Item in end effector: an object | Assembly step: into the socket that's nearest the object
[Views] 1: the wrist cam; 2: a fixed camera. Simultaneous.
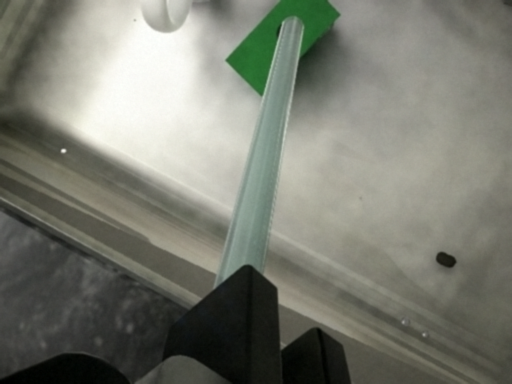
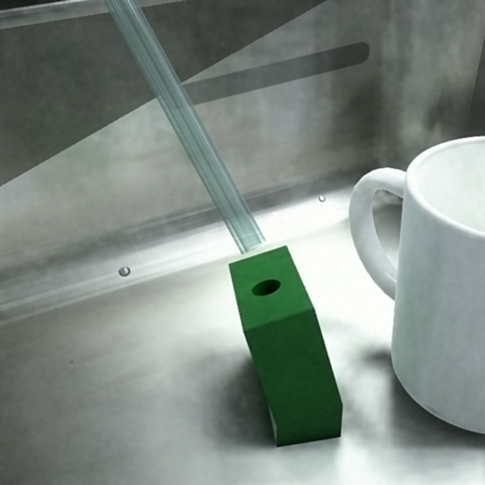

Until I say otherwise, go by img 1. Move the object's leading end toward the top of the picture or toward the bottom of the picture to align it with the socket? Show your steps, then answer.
Leading end at [292, 26], socket at [287, 34]
Gap along the axis ≈ 18.8 mm
Pushed straight in, it lands at [292, 27]
Its miss has a component of 6.2 px toward the top of the picture
Scale that way ≈ 2.13 px/mm
Offset = 6.2 / 2.13 = 2.9 mm
Answer: down
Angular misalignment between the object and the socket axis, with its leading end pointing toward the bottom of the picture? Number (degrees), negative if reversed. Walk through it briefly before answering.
Leading end at [292, 26]
50 mm back along its center line: [284, 67]
If it were straight, that would be at [293, 23]
The difference has a component of 44.4 px toward the bottom of the picture
At about 2.72 px/mm, that's 44.4 / 2.72 = 16.3 mm
Its tail end leans asin(16.3 / 50) = 19° that way, so its leading end points toward the top of the picture
Answer: -19
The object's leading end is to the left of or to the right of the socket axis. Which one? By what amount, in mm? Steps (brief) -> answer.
Leading end at [292, 26], socket at [287, 34]
Gap along the axis ≈ 18.8 mm
Pushed straight in, it lands at [292, 27]
Its miss has a component of 4.8 px to the right
Scale that way ≈ 2.06 px/mm
Offset = 4.8 / 2.06 = 2.3 mm
Answer: right, 2.3 mm
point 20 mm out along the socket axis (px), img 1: [287, 33]
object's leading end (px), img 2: [254, 247]
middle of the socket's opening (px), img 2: [266, 287]
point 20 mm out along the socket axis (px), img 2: [250, 241]
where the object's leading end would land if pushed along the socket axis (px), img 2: [268, 291]
